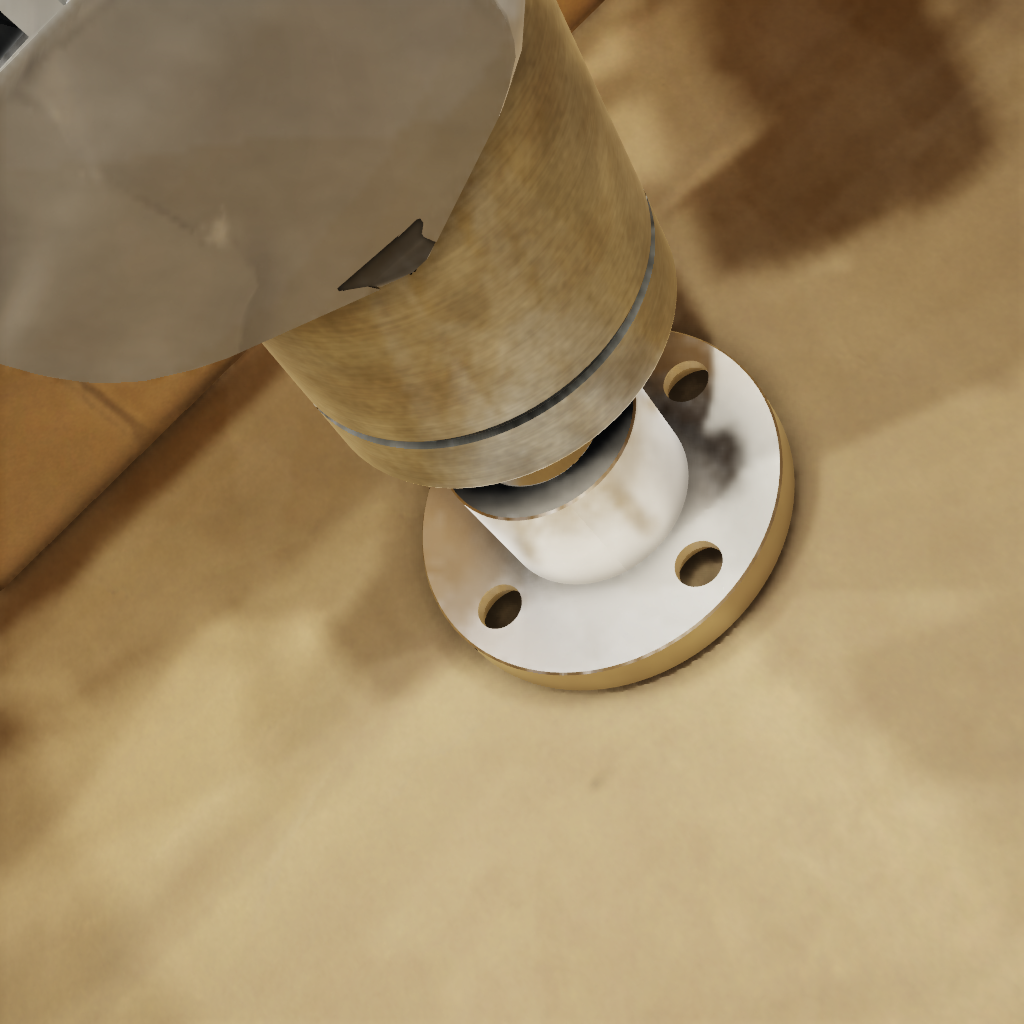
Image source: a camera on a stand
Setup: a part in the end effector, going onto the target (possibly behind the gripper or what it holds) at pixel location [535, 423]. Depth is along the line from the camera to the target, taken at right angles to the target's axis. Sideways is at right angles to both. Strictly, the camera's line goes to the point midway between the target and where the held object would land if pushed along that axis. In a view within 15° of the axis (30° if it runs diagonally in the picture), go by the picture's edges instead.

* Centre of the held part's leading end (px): (495, 325)
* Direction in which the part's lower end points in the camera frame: [0.35, 0.48, 0.80]
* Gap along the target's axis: 3.9 mm
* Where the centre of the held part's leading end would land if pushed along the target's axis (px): (507, 340)
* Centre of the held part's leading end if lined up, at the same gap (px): (522, 408)
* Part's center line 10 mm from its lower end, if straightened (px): (462, 284)

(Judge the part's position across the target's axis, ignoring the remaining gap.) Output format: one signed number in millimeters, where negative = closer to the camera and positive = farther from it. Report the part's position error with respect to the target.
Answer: 14.5

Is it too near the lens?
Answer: No

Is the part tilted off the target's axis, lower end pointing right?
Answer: No

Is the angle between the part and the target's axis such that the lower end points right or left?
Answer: Left
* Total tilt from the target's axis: 4°
